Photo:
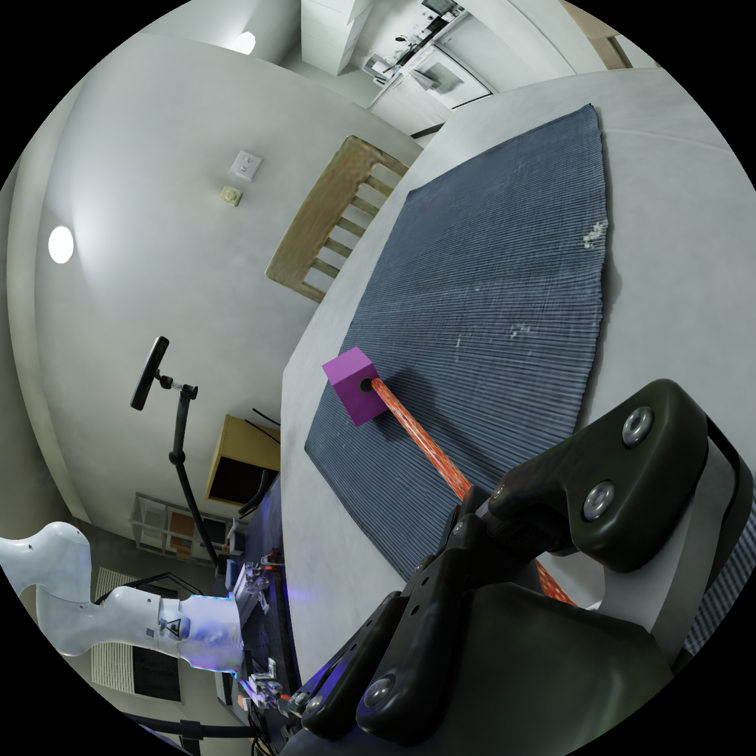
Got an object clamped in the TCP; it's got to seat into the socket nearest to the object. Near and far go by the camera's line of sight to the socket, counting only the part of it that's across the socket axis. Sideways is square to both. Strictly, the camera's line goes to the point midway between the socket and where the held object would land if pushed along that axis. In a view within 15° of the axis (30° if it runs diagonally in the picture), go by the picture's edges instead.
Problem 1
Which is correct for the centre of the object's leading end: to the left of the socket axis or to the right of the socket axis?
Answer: Right
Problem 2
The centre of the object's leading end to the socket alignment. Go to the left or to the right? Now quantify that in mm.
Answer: 6.6 mm left
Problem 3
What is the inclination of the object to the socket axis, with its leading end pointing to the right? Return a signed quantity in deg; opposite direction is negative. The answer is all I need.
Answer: +1
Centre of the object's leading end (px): (375, 382)
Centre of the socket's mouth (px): (367, 385)
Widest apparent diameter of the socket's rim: 15 px
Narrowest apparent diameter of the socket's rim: 13 px
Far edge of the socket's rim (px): (371, 390)
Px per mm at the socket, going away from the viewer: 1.1
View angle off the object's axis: 32°
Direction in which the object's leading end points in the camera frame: [-0.34, -0.39, 0.86]
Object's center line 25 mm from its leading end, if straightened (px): (387, 396)
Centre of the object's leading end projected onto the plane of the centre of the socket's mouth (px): (375, 381)
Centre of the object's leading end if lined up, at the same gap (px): (368, 386)
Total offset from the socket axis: 6.9 mm
